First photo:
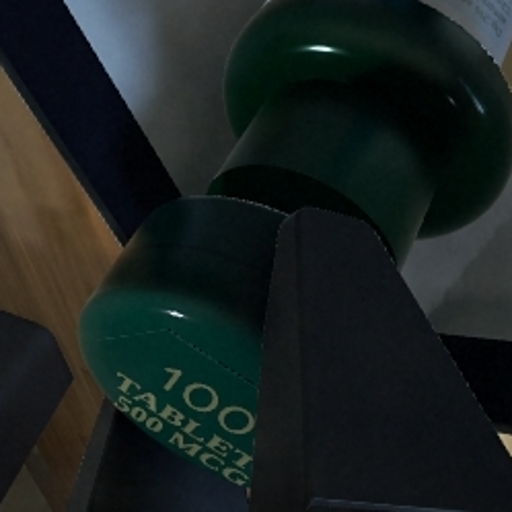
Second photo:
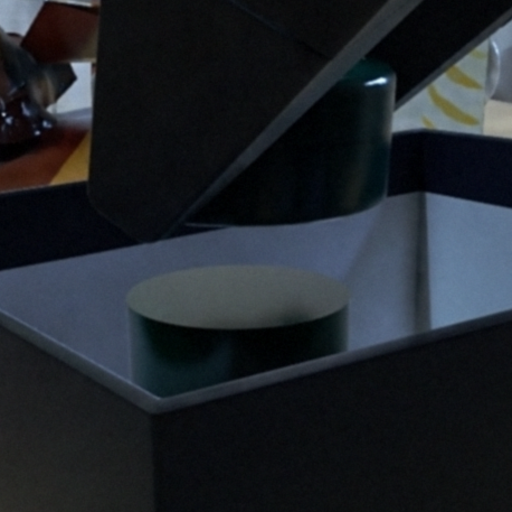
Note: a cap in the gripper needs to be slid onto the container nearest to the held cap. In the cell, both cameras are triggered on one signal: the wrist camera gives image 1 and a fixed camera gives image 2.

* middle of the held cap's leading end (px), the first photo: (267, 296)
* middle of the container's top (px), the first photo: (297, 241)
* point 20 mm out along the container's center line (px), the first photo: (238, 352)
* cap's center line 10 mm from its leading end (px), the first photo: (236, 357)
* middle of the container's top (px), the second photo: (237, 293)
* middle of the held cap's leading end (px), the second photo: (239, 197)
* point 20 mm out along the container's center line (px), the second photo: (236, 147)
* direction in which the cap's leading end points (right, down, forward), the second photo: [0.02, 0.94, 0.35]
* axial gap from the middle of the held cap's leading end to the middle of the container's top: 12.7 mm
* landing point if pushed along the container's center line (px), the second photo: (240, 286)
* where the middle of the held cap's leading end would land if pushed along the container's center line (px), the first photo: (303, 229)
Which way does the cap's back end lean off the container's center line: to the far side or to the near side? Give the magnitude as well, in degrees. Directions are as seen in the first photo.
near side, 1 degree
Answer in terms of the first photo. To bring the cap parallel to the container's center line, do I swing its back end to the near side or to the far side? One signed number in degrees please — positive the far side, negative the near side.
1
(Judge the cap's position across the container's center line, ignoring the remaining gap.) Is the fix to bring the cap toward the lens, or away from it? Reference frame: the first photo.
Away from the lens, 3.7 mm.
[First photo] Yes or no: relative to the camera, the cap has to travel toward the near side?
No
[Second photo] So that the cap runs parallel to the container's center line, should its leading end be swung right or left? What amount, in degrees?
right, 1 degree
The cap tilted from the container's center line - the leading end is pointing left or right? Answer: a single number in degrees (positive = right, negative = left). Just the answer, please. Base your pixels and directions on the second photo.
-1
